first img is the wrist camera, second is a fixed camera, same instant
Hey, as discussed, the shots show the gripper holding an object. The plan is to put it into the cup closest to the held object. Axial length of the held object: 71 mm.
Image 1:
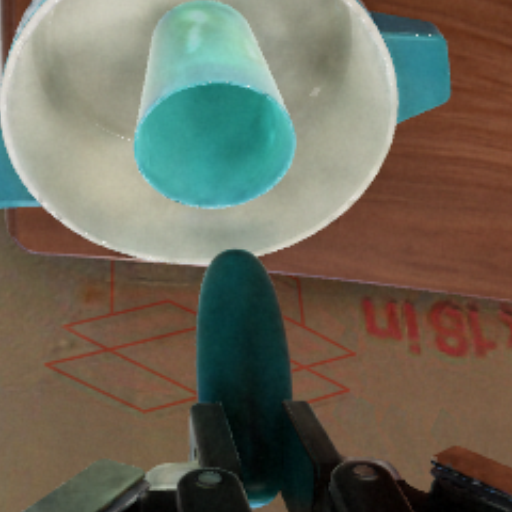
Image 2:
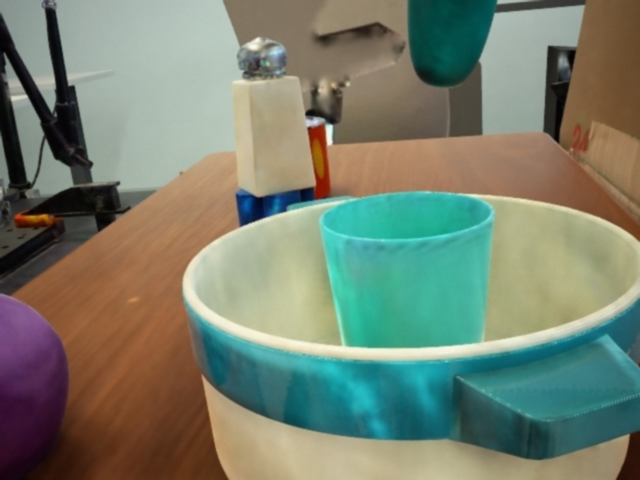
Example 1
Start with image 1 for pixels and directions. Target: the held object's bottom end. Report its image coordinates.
(233, 255)
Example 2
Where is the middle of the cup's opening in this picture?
(215, 148)
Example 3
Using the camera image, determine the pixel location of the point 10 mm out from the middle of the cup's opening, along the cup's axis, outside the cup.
(217, 169)
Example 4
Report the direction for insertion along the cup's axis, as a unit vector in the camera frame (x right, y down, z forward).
[0.03, -0.82, 0.57]
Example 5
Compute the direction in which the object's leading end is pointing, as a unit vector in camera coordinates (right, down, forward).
[0.02, -0.91, 0.42]
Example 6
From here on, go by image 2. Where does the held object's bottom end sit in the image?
(440, 87)
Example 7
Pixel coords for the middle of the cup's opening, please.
(405, 213)
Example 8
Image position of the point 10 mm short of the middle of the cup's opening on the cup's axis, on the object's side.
(403, 178)
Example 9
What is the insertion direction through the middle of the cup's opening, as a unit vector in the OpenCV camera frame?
[0.09, 0.95, 0.30]
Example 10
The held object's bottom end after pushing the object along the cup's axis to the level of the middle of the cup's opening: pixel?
(444, 206)
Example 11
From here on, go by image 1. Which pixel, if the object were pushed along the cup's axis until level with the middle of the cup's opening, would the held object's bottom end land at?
(225, 178)
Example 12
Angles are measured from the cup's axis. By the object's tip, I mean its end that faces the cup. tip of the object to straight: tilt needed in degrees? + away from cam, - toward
+10°
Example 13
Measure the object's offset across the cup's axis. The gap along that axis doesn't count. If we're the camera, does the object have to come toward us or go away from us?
toward us
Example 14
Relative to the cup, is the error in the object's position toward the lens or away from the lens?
Away from the lens
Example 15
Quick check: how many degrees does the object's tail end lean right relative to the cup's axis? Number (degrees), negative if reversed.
-1
